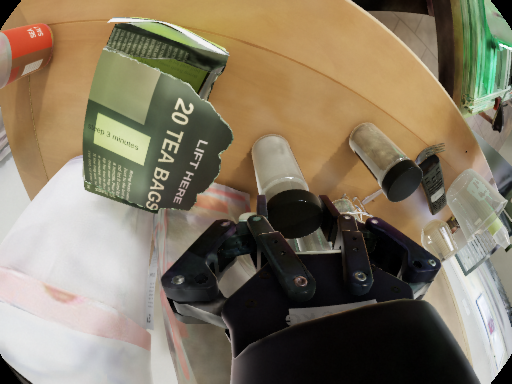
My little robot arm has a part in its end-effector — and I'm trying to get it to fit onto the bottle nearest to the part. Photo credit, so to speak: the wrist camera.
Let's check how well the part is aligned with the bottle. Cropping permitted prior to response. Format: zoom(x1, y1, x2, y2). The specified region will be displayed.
zoom(240, 150, 340, 250)
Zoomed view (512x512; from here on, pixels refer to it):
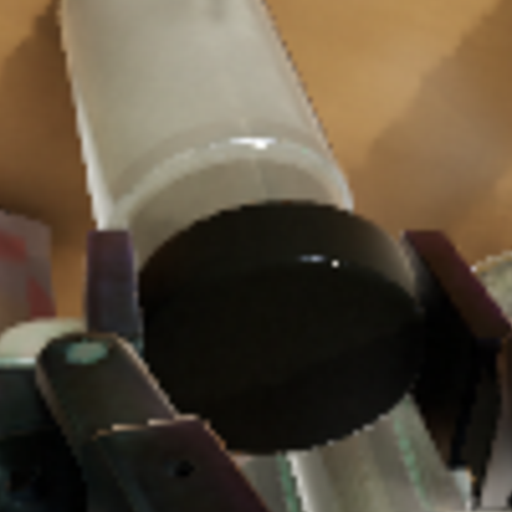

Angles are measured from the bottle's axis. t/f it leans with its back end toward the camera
true

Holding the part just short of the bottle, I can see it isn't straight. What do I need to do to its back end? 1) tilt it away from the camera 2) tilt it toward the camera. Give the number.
1

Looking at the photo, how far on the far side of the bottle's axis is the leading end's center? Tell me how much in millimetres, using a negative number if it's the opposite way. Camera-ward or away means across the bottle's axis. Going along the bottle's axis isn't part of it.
0

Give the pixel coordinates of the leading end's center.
[272, 309]

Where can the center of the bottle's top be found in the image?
[231, 244]

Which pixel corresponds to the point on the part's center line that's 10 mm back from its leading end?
[278, 358]

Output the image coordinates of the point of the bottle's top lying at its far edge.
[256, 321]

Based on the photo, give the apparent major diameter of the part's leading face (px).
289 px

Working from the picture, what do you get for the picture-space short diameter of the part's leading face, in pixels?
198 px

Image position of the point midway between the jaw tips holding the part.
[263, 284]

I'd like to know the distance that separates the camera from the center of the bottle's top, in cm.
17.7 cm

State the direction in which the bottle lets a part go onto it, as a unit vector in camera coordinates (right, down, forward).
[-0.11, -0.68, 0.72]

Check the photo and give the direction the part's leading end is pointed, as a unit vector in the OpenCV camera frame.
[0.03, -0.67, 0.75]

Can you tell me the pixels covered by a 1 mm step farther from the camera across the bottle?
4.1

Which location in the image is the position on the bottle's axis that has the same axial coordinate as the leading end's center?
[252, 315]

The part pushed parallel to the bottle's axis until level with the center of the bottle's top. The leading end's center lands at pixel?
[249, 238]
